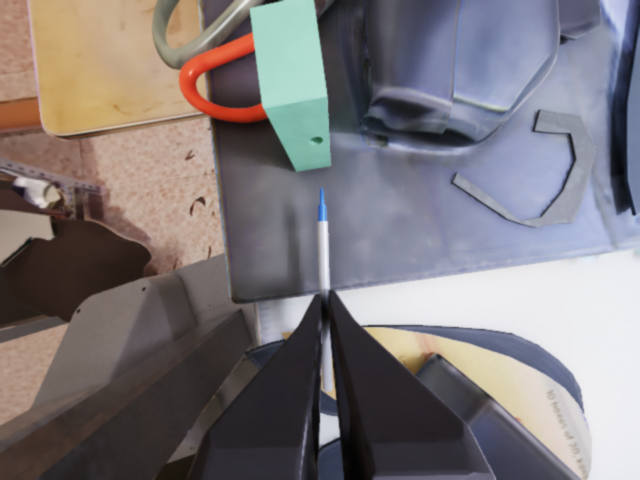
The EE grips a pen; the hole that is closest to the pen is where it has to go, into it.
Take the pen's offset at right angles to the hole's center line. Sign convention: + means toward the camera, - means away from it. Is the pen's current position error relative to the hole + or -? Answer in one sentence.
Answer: The error is -.
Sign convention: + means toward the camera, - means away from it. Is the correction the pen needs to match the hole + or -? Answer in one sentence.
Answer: The correction is +.
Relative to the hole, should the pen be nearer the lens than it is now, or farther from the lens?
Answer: Nearer
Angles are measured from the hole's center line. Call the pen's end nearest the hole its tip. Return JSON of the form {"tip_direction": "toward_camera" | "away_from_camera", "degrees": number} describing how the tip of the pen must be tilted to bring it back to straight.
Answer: {"tip_direction": "away_from_camera", "degrees": 4}
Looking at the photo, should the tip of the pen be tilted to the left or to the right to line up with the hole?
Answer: To the left.
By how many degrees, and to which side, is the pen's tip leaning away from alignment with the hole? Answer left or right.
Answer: 6 degrees, right
